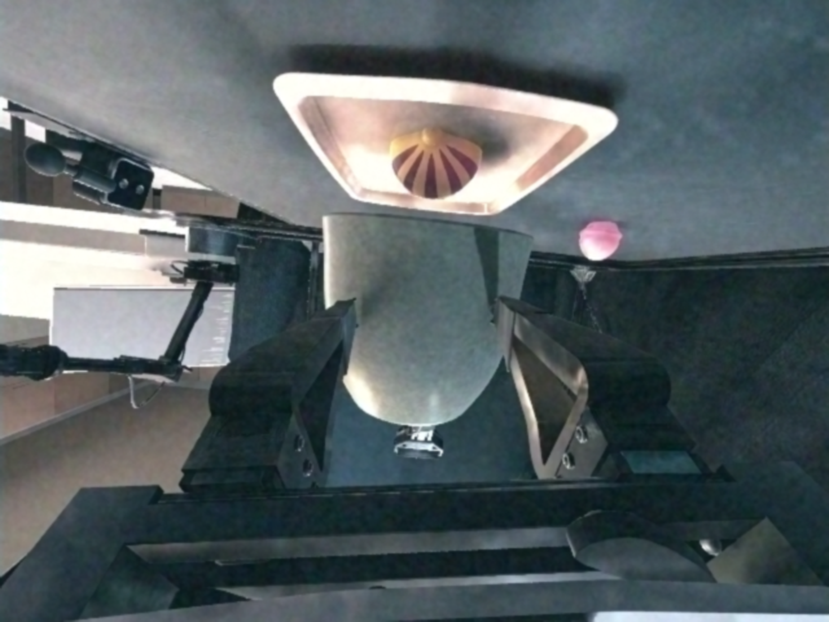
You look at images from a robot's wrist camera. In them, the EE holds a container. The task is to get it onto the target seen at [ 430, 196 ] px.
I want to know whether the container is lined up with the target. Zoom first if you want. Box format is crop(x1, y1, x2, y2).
crop(310, 80, 600, 370)
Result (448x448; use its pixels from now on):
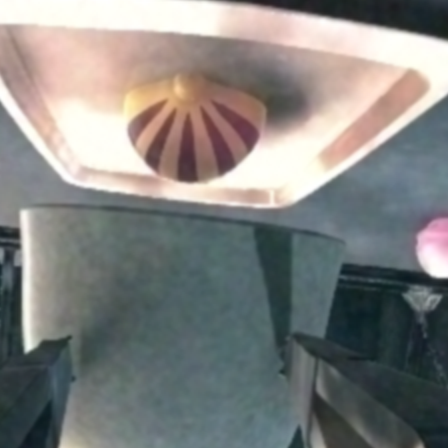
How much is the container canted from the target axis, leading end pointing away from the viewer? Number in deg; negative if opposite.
-4.2
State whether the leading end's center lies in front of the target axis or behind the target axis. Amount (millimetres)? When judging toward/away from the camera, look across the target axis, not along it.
Hard to tell from this view: probably between 20 mm in front and 6 mm in front. I'd look again from closer, or from another side.
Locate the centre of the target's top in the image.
[186, 179]
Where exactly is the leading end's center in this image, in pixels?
[182, 227]
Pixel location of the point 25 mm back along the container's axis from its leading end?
[175, 290]
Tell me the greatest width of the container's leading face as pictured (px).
327
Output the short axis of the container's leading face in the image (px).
27
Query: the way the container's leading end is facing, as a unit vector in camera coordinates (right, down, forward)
[0.10, -0.98, -0.18]
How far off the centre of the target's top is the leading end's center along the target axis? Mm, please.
21 mm
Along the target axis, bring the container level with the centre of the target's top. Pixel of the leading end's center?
[188, 174]
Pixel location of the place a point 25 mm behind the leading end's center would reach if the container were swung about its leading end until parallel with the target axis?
[175, 290]
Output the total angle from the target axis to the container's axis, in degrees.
4.3
